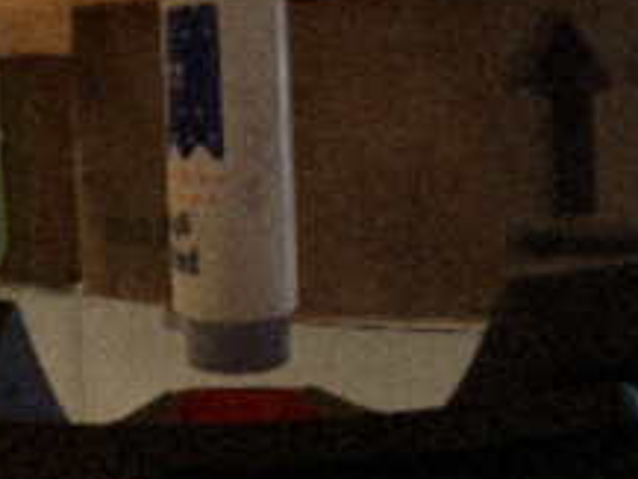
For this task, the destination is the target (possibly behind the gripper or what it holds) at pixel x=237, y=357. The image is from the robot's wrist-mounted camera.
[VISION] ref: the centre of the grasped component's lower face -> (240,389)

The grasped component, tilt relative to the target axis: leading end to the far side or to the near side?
far side

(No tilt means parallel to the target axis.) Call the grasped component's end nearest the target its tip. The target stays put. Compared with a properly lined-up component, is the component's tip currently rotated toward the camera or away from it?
The tip is rotated 19° away from the camera.

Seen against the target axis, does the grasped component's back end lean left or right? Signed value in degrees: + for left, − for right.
0

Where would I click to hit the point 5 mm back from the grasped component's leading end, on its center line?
(240,412)

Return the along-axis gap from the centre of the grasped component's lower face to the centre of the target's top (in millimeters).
7.3 mm

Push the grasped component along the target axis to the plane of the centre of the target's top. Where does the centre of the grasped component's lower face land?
(239,357)

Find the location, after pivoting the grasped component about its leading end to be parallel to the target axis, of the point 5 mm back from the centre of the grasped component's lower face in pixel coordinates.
(240,410)
